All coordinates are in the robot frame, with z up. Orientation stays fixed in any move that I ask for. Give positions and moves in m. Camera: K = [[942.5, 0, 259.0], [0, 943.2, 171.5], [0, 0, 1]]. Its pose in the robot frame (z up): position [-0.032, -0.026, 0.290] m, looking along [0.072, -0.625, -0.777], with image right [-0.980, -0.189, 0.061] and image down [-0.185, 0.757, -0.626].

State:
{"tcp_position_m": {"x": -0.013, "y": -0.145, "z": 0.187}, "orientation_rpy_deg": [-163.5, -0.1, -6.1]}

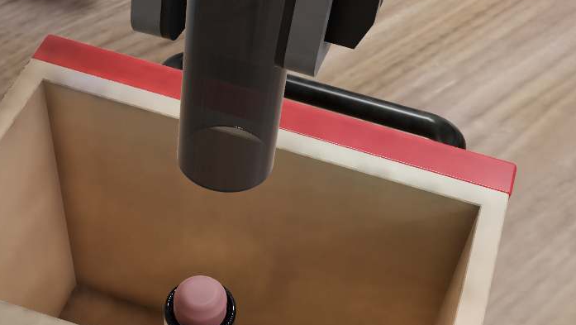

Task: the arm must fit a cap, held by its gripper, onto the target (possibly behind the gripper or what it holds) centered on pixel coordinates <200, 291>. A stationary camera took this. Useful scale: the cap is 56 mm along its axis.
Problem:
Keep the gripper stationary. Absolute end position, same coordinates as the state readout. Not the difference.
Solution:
{"x": -0.013, "y": -0.145, "z": 0.187}
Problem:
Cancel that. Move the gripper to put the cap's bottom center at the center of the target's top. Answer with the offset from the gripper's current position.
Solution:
{"x": 0.002, "y": 0.009, "z": -0.035}
